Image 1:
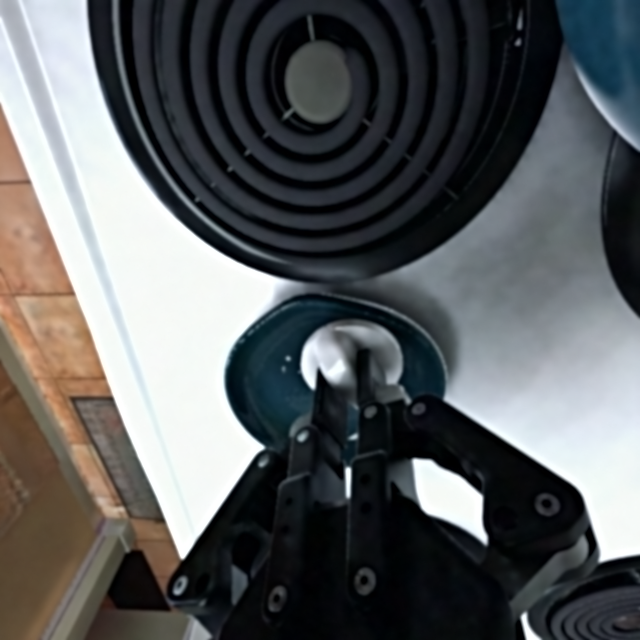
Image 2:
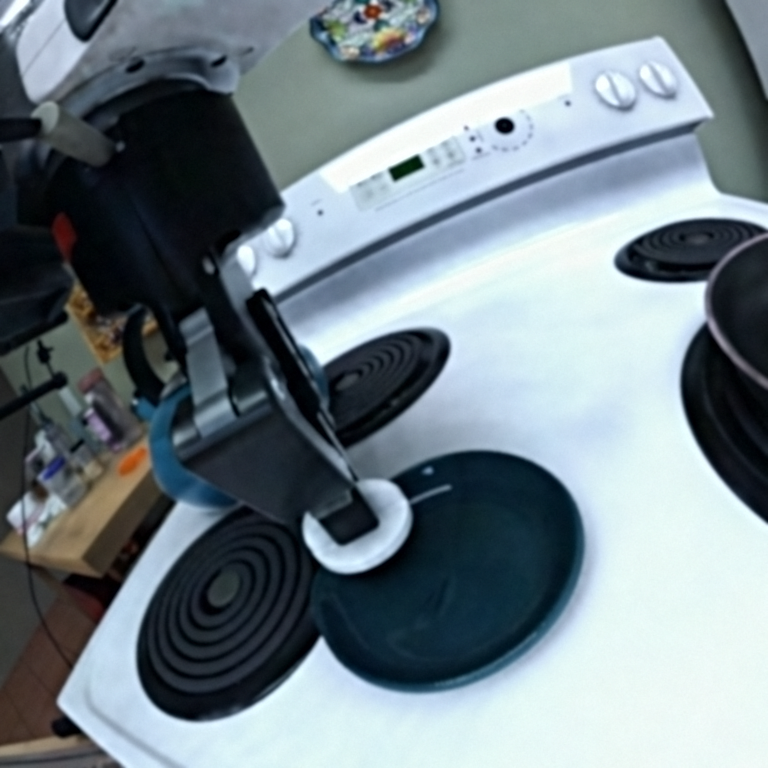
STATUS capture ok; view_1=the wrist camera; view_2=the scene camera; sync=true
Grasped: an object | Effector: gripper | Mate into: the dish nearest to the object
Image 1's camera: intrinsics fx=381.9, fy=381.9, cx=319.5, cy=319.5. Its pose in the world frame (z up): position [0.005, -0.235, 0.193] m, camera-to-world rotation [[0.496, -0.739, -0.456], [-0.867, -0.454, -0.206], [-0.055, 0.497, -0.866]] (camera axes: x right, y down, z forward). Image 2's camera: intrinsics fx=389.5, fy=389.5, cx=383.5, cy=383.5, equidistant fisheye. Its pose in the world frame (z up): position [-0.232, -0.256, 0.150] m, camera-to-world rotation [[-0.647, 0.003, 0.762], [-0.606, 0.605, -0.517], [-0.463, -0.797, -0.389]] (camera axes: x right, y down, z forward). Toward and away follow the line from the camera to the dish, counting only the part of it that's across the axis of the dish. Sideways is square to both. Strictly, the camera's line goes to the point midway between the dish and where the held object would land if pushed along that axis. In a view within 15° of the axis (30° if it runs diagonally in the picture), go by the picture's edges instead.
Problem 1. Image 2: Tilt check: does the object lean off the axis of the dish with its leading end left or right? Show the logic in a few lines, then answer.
Leading end at (361, 528)
10 mm back along its center line: (352, 515)
If it were straight, that would be at (351, 515)
The difference has a component of 1.3 px right
At about 2.15 px/mm, that's 1.3 / 2.15 = 0.6 mm
Its rear end leans asin(0.6 / 10) = 3° that way, so its leading end points left
=> left
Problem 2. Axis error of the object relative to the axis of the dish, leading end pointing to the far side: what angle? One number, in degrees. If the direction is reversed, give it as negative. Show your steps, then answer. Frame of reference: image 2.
Leading end at (361, 528)
10 mm back along its center line: (352, 515)
If it were straight, that would be at (351, 515)
The difference has a component of 0.5 px to the near side
At about 1.28 px/mm, that's 0.5 / 1.28 = 0.4 mm
Its rear end leans asin(0.4 / 10) = 2° that way, so its leading end points to the far side
=> 2
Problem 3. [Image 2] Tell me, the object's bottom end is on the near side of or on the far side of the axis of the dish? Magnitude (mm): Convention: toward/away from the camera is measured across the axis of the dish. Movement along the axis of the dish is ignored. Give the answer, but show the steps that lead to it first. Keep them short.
Image 2: leading end at (361, 528), dish at (432, 548)
Image 1: leading end at (351, 360), dish at (333, 396)
Let g be the gap along the axis, d the offset away from image 2's camera, and s the offset to the right in image 2
s ≈ -20.0 mm
In image 2 it looks 26.6 mm out along the axis: 0.68 g + 0.73 d + 0.06 s = 26.6
In image 1 it looks -18.4 mm out along the axis: 0.66 g - 0.49 d + 0.58 s = -18.4
Solving: g = 10.6 mm, d = 28.2 mm
=> far side, 28.2 mm
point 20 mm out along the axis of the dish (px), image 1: (332, 420)
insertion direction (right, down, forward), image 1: [0.05, -0.50, 0.87]
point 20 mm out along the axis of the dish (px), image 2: (413, 521)
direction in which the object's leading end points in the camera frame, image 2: [0.40, 0.82, 0.41]
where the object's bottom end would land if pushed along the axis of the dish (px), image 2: (372, 541)
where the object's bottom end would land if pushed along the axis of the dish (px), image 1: (351, 348)
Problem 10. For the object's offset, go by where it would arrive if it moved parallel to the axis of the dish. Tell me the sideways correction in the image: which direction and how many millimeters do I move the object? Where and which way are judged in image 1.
Left, 9.8 mm
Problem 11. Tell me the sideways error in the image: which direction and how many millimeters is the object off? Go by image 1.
Right, 9.8 mm
